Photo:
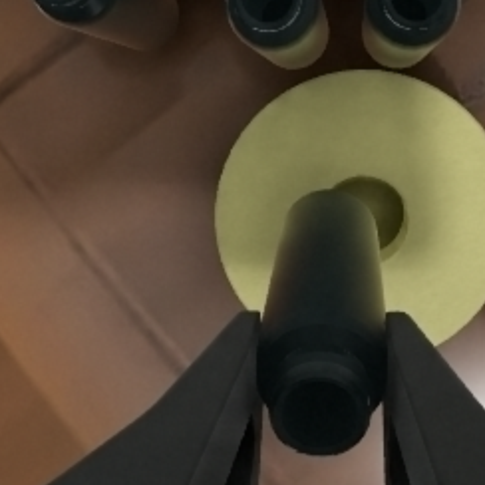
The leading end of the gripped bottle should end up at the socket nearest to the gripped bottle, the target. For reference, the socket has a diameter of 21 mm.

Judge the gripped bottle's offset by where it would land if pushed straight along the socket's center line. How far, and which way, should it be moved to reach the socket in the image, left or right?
6.8 mm right
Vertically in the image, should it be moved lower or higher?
Lower
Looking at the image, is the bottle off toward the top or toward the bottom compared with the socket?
It's off toward the top of the image.
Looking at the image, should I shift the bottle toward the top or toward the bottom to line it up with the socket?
Shift it toward the bottom of the image.
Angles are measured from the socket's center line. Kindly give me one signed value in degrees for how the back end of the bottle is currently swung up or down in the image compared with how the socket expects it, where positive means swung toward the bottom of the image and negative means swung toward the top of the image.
+12.7°
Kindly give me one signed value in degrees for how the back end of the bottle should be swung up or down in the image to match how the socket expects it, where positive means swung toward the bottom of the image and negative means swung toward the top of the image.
-12.7°
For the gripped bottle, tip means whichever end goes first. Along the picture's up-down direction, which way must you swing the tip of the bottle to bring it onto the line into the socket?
Downward
